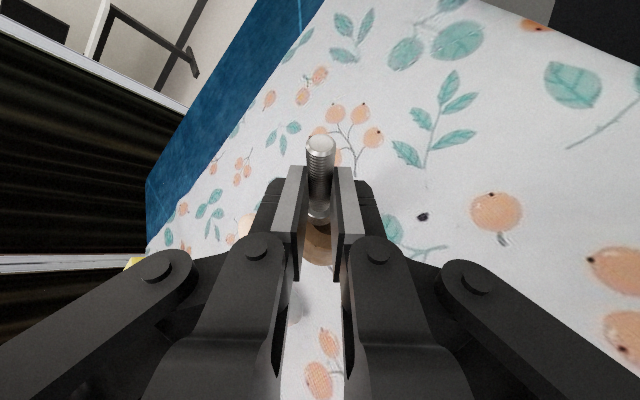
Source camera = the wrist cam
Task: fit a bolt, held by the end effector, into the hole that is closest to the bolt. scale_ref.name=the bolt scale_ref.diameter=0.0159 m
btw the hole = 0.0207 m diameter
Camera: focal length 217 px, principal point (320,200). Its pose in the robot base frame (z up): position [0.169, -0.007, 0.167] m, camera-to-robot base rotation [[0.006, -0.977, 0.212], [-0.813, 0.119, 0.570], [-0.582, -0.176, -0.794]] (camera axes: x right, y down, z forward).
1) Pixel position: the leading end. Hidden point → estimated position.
(319,211)
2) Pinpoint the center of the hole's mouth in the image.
(330,215)
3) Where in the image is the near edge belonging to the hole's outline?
(325,234)
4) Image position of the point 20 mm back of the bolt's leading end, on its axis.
(319,191)
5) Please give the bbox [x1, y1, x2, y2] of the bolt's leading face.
[303, 198, 335, 226]
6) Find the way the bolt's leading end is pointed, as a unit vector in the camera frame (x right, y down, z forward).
[-0.01, 0.48, 0.88]
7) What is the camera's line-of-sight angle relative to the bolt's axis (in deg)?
26
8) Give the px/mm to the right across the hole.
1.9
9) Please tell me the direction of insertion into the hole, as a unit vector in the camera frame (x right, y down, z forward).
[-0.10, 0.49, 0.87]
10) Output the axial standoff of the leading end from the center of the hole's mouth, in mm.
2.1
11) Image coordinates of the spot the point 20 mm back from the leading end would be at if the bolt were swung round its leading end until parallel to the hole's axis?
(324,191)
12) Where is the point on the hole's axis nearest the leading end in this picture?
(330,214)
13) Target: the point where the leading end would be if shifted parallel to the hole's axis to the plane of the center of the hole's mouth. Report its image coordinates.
(319,213)
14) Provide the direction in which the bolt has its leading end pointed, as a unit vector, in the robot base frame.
[-0.28, 0.57, -0.77]
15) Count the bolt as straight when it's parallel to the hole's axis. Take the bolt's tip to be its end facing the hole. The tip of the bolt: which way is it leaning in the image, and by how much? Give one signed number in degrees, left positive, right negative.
-5°
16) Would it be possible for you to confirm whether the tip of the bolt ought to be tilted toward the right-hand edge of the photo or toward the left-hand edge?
It ought to be tilted toward the left-hand edge.
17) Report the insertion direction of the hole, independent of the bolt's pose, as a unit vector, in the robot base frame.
[-0.29, 0.64, -0.71]
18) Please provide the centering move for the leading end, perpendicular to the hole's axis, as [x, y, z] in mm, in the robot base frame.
[-1.1, -4.5, -3.6]
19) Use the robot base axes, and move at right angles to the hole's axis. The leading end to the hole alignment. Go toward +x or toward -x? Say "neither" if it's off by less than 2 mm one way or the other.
neither
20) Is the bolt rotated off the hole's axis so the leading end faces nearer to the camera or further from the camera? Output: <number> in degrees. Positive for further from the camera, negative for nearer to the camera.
+2
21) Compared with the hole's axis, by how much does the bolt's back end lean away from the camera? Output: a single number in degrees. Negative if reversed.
-2
